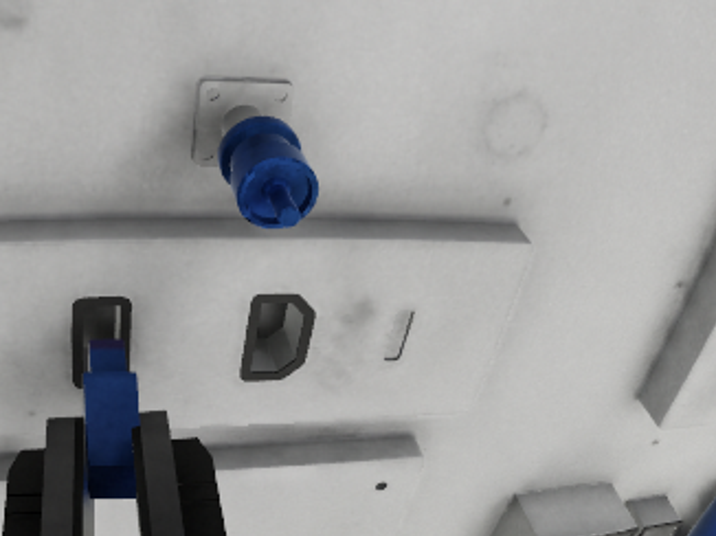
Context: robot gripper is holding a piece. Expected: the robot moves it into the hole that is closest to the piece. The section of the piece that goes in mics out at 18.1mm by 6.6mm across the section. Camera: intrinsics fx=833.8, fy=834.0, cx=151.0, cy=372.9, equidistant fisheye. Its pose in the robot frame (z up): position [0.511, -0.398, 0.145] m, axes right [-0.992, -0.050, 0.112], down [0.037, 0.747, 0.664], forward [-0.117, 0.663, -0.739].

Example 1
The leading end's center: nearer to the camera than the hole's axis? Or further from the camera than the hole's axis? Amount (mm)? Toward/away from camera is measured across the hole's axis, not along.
0 mm
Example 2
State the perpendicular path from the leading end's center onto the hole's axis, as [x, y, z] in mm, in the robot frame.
[0.1, 0.1, 0.0]
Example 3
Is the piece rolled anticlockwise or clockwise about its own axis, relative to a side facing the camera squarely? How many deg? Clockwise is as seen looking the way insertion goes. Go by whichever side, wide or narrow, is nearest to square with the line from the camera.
5 deg clockwise
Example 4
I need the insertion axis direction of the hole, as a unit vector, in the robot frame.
[0.00, 0.00, -1.00]
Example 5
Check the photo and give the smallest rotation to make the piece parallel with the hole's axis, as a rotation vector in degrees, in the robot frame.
[4, -1, 0]
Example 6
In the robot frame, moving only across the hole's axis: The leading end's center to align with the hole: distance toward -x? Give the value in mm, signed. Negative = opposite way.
0
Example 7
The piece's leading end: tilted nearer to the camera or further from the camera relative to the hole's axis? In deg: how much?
4 deg nearer
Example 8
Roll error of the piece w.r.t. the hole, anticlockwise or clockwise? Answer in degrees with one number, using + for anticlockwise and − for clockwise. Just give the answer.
-1
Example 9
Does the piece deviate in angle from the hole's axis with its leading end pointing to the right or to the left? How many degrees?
1 deg right
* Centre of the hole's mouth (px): (101, 344)
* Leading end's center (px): (104, 371)
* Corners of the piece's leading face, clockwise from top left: (89, 338), (123, 338), (119, 402), (87, 403)
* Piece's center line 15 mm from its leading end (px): (109, 430)
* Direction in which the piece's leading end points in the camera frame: [-0.09, -0.72, 0.69]
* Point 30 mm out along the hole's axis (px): (112, 453)
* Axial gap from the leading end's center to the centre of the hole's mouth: 8 mm
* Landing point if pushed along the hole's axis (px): (101, 344)
